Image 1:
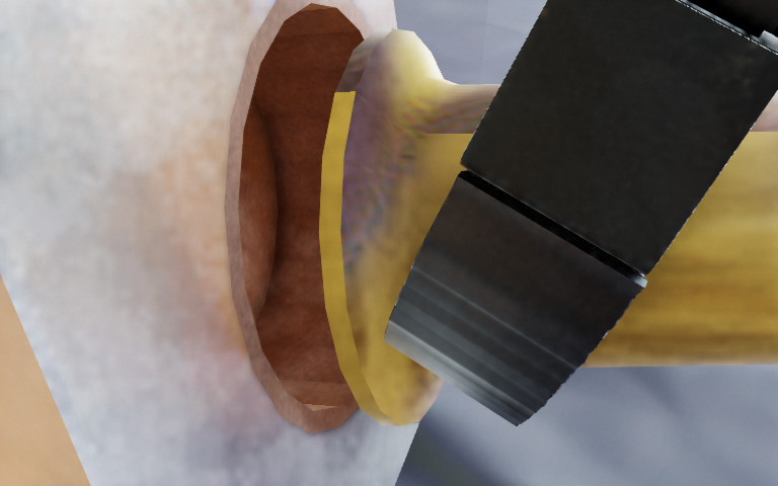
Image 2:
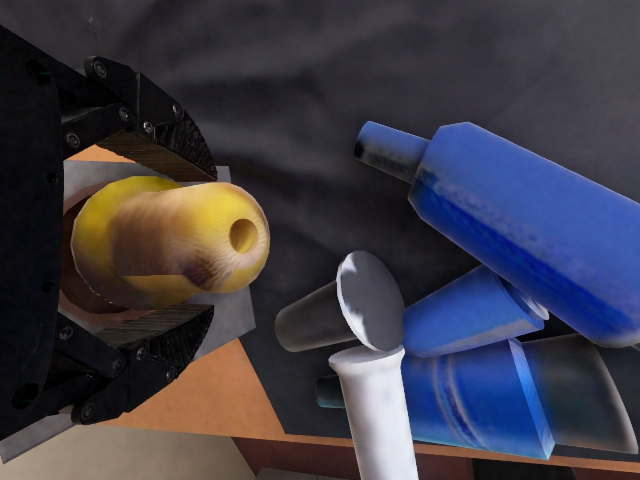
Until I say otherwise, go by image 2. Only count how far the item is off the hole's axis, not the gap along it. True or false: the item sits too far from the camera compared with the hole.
True

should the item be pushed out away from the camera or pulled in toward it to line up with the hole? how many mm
pulled in toward the camera, 6.4 mm

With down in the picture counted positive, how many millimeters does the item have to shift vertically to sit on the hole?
5.6 mm

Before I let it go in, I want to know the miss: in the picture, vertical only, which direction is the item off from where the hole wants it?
Up

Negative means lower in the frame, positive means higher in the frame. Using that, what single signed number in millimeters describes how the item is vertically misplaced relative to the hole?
+5.6 mm
